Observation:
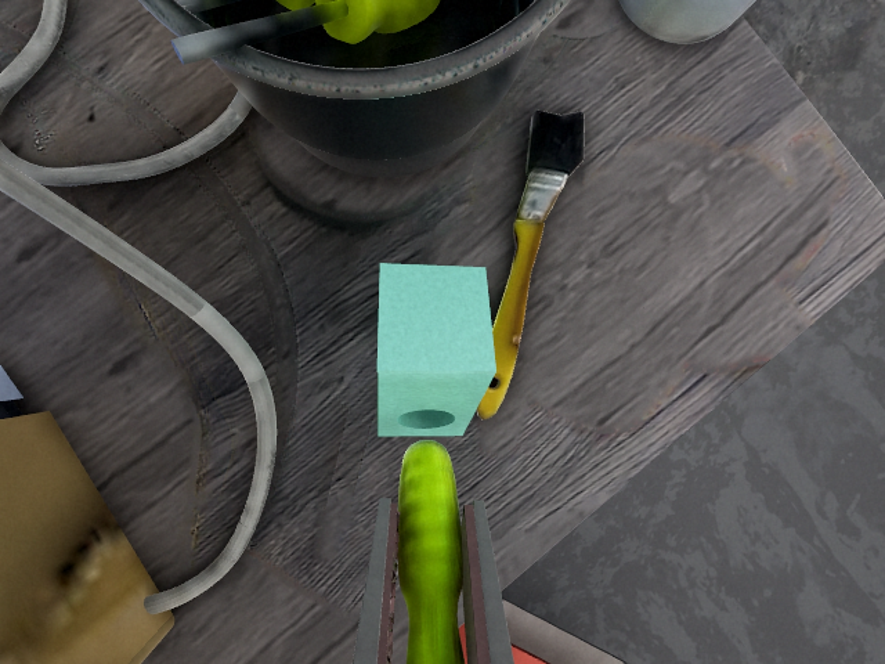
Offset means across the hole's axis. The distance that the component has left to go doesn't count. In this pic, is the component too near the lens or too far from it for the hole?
Too near

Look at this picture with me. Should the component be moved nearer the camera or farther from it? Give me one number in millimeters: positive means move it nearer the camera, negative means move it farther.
-3.0 mm

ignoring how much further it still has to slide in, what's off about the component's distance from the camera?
it's too close

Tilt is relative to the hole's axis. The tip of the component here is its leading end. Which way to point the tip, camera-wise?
Toward the camera.

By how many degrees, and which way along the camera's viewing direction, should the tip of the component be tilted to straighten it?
15° toward the camera
